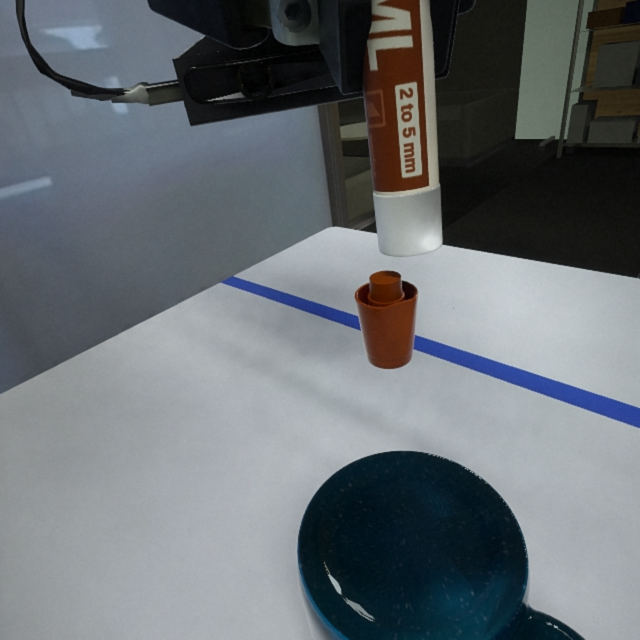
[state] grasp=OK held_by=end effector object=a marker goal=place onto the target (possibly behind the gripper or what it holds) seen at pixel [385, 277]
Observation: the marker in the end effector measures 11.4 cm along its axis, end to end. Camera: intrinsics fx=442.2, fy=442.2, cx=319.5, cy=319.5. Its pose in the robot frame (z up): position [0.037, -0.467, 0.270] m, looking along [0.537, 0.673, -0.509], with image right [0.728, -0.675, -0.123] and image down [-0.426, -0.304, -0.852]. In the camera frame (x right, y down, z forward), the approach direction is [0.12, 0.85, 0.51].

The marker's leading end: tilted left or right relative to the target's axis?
Right

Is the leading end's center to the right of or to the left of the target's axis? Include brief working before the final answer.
Leading end at (410, 246), target at (385, 277)
Gap along the axis ≈ 7.4 mm
Pushed straight on, it lands at (410, 270)
Its miss has a component of 25.9 px right
Scale that way ≈ 3.48 px/mm
Offset = 25.9 / 3.48 = 7.4 mm
Answer: Right

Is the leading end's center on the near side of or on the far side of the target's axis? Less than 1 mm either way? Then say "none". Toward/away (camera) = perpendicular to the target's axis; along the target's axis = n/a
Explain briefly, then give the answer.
Leading end at (410, 246), target at (385, 277)
Gap along the axis ≈ 7.4 mm
Pushed straight on, it lands at (410, 270)
Its miss has a component of 5.4 px to the far side
Scale that way ≈ 1.49 px/mm
Offset = 5.4 / 1.49 = 3.6 mm
Answer: Far side

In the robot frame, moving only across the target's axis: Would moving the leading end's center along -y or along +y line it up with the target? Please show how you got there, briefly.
Move right ≈ -7.4 mm, along [0.64, -0.77, 0.00]
Move to the far side ≈ -3.6 mm, along [0.77, 0.64, 0.00]
y: -7.4 × -0.77 + -3.6 × 0.64 = 3.4 mm
Answer: +y

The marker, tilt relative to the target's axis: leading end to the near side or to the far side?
Near side

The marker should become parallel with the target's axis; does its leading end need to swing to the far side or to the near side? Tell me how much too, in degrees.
Far side, 5°

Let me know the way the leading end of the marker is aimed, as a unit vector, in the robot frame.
[-0.03, -0.09, -1.00]

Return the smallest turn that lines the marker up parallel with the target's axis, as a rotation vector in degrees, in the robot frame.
[5, -2, 0]

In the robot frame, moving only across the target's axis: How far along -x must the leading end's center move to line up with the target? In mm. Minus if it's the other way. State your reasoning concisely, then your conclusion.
Move right ≈ -7.4 mm, along [0.64, -0.77, 0.00]
Move to the far side ≈ -3.6 mm, along [0.77, 0.64, 0.00]
x: -7.4 × 0.64 + -3.6 × 0.77 = -7.5 mm
Answer: 7.5
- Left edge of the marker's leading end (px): (378, 250)
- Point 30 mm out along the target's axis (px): (379, 171)
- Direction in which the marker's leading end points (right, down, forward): [0.16, 0.89, 0.43]
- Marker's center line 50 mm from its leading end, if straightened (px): (406, 41)
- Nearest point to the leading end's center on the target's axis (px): (383, 253)
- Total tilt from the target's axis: 6°
